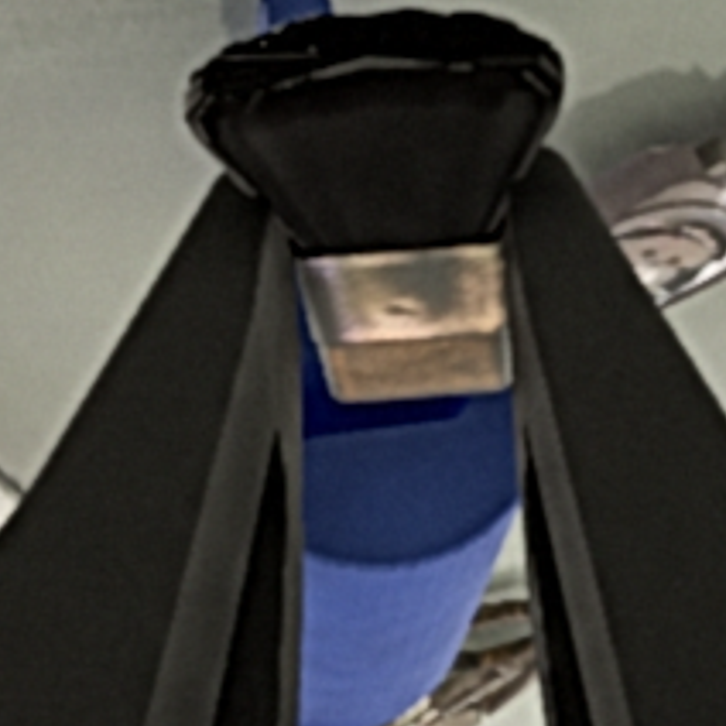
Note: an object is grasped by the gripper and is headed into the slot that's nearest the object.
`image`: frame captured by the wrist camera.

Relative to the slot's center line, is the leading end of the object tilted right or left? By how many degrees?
right, 10°
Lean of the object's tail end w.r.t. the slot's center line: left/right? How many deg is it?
left, 10°
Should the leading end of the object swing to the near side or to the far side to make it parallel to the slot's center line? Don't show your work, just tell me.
near side
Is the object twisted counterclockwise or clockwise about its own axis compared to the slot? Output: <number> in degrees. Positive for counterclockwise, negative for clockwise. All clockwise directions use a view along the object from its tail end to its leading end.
-8
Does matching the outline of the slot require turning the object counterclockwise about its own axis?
yes
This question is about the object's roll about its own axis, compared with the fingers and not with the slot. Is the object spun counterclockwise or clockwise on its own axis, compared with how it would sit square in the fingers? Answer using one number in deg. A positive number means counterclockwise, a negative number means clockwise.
1
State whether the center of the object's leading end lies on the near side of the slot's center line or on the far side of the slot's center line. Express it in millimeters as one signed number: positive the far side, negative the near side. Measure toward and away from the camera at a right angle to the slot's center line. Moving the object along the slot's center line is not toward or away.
-9
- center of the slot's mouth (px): (372, 391)
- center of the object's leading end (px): (421, 377)
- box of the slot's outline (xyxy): [271, 347, 470, 437]
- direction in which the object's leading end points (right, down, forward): [0.09, 0.57, 0.82]
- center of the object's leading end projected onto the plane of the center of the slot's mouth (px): (387, 501)
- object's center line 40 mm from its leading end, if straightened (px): (515, 32)
